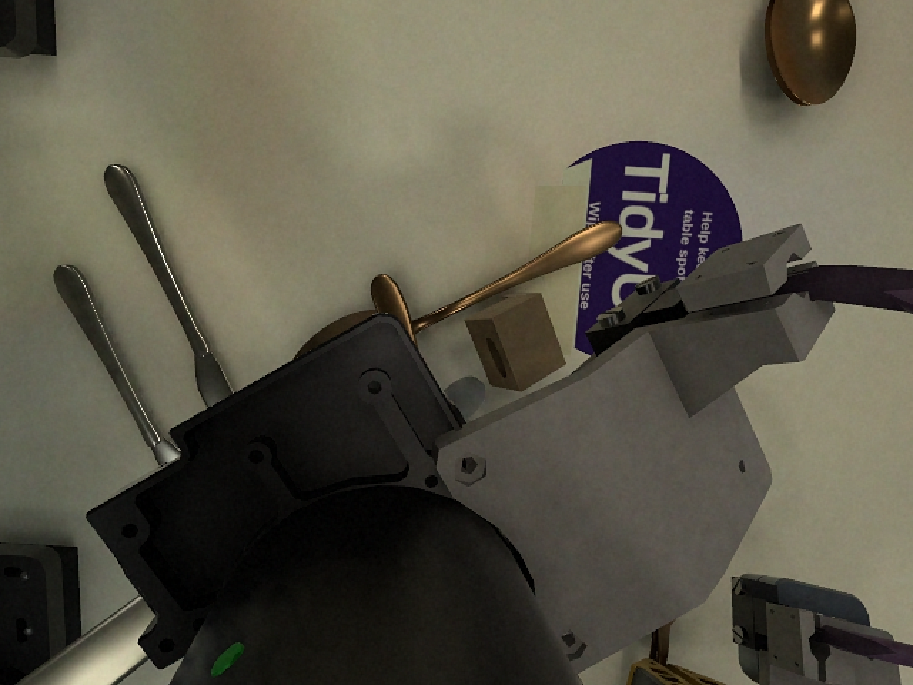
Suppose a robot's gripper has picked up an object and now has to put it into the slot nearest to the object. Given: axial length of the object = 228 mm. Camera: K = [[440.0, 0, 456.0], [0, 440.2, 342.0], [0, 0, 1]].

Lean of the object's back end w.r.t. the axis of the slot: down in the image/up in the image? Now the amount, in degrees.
down, 6°
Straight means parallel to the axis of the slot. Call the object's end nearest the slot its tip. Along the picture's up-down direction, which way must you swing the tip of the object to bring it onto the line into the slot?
Downward
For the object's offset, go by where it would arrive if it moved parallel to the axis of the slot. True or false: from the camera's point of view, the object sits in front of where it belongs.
False
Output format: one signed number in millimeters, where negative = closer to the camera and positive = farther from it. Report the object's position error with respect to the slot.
6.6
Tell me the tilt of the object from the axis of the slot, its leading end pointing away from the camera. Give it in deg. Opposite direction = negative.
3
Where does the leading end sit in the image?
x=482, y=384
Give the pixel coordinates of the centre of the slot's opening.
x=496, y=357
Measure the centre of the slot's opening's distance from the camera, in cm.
19.4 cm
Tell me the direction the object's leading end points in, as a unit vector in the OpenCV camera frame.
[0.75, -0.49, 0.45]
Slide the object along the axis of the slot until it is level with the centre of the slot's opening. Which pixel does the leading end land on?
x=498, y=374
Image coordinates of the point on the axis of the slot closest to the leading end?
x=479, y=367
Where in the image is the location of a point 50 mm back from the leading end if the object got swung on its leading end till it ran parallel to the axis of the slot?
x=382, y=442
